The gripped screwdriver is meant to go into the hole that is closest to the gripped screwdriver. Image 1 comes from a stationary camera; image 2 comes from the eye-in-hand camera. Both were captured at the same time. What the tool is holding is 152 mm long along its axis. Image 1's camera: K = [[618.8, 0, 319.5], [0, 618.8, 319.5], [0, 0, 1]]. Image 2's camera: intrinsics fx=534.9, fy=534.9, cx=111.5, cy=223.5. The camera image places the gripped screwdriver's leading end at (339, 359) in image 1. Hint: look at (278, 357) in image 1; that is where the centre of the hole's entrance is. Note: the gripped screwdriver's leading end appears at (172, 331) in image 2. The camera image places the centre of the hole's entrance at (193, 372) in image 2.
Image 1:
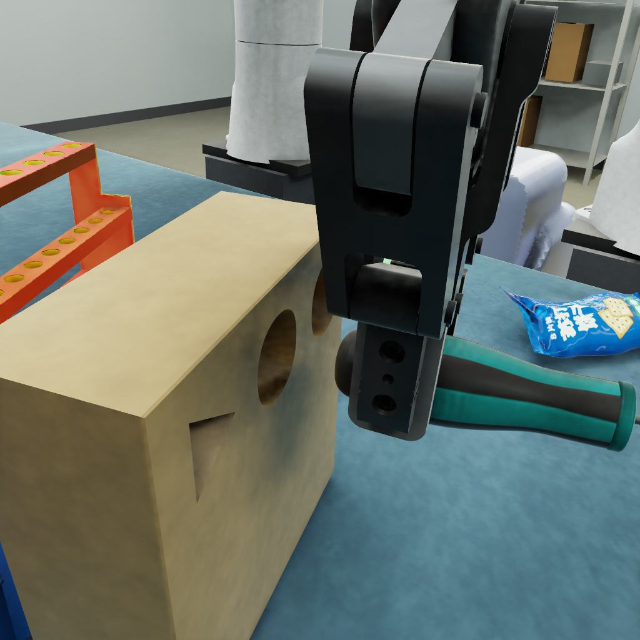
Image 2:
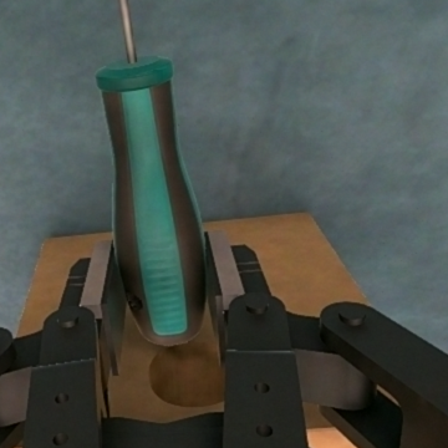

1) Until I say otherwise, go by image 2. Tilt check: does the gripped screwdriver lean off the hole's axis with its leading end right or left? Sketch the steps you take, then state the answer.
Leading end at (172, 331)
50 mm back along its center line: (150, 182)
If it were straight, that would be at (157, 181)
The difference has a component of 6.8 px left
At about 3.78 px/mm, that's 6.8 / 3.78 = 1.8 mm
Its rear end leans asin(1.8 / 50) = 2° that way, so its leading end points right
Final answer: right
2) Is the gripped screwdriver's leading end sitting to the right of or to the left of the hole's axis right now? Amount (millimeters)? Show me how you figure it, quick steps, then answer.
Leading end at (172, 331), hole at (193, 372)
Gap along the axis ≈ 17.9 mm
Pushed straight in, it lands at (176, 374)
Its miss has a component of 17.4 px left
Scale that way ≈ 3.12 px/mm
Offset = 17.4 / 3.12 = 5.6 mm
Final answer: left, 5.6 mm
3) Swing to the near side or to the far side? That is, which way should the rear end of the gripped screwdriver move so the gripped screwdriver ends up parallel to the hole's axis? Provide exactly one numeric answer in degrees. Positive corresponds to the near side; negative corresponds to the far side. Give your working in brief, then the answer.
Leading end at (172, 331)
50 mm back along its center line: (150, 182)
If it were straight, that would be at (157, 181)
The difference has a component of 0.0 px to the far side
At about 1.48 px/mm, that's 0.0 / 1.48 = 0.0 mm
Its rear end leans asin(0.0 / 50) = 0° that way
Final answer: 0
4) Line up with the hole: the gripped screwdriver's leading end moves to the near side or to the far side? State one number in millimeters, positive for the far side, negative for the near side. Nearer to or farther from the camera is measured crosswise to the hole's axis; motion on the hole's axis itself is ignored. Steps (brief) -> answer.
Image 2: leading end at (172, 331), hole at (193, 372)
Image 1: leading end at (339, 359), hole at (278, 357)
Let g be the gap along the axis, d the offset away from image 2's camera, and s the offset to the right in image 2
s ≈ -5.6 mm
In image 2 it looks 12.5 mm out along the axis: 0.73 g + 0.68 d + 0.01 s = 12.5
In image 1 it looks -3.7 mm across the axis (down is positive): 0.83 d + 0.56 s = -3.7
Solving: g = 17.8 mm, d = -0.7 mm
Final answer: 0.7
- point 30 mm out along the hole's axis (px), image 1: (373, 379)
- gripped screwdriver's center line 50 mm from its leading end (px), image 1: (509, 393)
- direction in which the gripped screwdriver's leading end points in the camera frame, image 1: [-0.95, -0.18, 0.26]
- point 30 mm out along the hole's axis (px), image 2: (187, 295)
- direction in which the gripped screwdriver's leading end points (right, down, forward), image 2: [0.17, 0.88, 0.45]
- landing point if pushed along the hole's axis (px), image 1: (285, 346)
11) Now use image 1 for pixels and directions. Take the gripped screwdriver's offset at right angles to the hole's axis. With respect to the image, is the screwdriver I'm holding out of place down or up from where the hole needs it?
up
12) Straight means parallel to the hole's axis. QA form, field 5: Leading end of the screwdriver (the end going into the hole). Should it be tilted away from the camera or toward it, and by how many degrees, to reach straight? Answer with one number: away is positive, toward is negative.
2°
